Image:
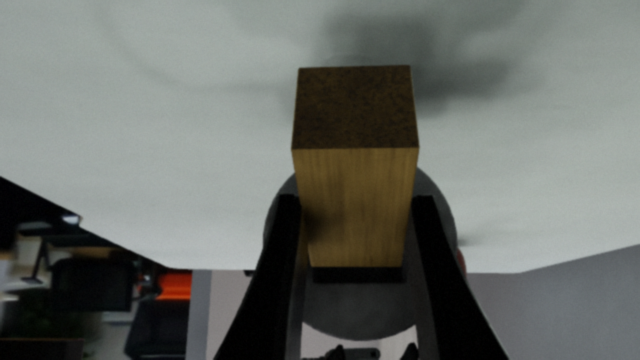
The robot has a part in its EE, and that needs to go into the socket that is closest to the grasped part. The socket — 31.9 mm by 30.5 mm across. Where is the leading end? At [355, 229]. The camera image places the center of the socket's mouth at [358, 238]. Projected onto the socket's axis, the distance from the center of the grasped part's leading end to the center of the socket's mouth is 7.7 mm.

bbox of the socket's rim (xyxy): [312, 195, 407, 283]
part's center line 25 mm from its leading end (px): [355, 185]
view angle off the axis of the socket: 9.5°
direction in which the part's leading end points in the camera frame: [0.06, 0.59, 0.80]
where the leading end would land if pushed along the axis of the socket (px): [355, 233]
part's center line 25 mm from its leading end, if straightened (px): [355, 213]
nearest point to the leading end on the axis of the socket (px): [358, 234]

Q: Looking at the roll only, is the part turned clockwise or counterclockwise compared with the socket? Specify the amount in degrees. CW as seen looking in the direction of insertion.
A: 0.5° clockwise

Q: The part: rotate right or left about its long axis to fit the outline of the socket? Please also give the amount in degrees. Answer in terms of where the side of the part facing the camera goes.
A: 0.5° right

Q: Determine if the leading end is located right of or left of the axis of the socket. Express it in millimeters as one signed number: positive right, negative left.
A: -1.1

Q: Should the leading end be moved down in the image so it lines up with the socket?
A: yes

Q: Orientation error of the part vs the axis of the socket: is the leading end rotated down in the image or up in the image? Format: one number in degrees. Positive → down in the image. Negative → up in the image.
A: 20.2

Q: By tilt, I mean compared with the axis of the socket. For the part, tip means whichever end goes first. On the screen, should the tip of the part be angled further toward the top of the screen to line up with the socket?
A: Yes

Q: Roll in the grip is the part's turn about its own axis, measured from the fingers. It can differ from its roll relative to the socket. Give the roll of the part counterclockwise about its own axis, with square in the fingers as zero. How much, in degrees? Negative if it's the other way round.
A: -1.0
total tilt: 20.2°
